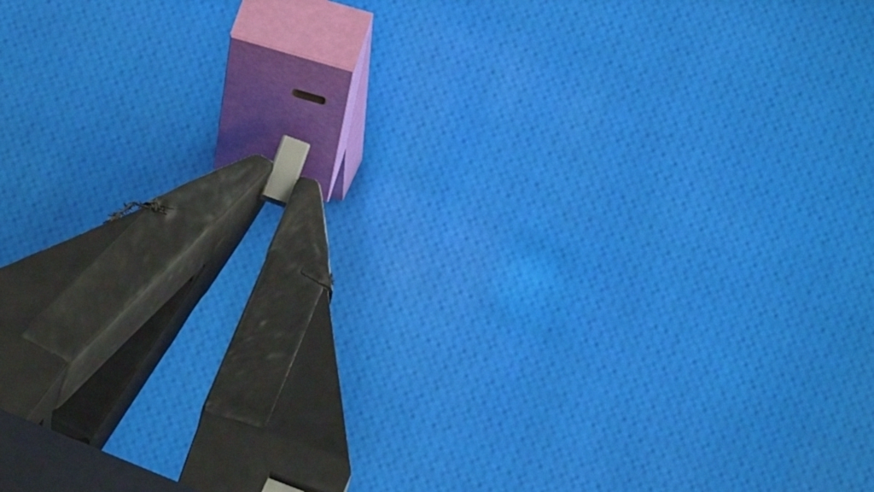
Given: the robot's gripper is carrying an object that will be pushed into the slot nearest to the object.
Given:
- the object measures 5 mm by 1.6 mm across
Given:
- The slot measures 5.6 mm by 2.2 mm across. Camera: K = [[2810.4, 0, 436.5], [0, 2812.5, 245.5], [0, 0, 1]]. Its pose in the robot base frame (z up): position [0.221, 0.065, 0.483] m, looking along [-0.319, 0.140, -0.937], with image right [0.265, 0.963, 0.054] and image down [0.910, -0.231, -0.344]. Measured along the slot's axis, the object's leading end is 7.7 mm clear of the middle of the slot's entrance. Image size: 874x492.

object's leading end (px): [295, 142]
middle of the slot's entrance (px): [309, 96]
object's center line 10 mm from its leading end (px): [279, 187]
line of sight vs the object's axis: 55 degrees
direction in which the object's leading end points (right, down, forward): [0.25, -0.79, 0.56]
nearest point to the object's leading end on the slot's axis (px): [297, 132]
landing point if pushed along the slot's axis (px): [307, 107]
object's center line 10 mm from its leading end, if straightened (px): [280, 188]
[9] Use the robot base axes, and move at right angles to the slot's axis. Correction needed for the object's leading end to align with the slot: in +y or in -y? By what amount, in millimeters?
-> +y, 0.4 mm
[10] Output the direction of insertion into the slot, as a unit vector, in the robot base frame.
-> [-0.84, 0.49, -0.23]
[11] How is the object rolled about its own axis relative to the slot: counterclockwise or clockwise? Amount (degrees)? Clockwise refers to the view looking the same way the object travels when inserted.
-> clockwise, 6 degrees
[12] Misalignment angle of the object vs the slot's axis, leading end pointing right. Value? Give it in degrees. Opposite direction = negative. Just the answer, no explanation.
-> 1
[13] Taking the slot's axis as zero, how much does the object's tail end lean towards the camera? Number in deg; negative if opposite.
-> 1
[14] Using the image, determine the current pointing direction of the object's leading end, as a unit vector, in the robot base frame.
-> [-0.83, 0.50, -0.24]
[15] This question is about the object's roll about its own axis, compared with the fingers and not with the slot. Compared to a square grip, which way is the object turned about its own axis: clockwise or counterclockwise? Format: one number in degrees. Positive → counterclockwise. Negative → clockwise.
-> -6
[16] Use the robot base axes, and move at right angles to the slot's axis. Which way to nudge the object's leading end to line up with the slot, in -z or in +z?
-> +z
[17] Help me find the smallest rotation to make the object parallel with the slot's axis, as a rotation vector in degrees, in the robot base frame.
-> [0, 1, 1]
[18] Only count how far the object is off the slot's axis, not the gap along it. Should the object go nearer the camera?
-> Yes
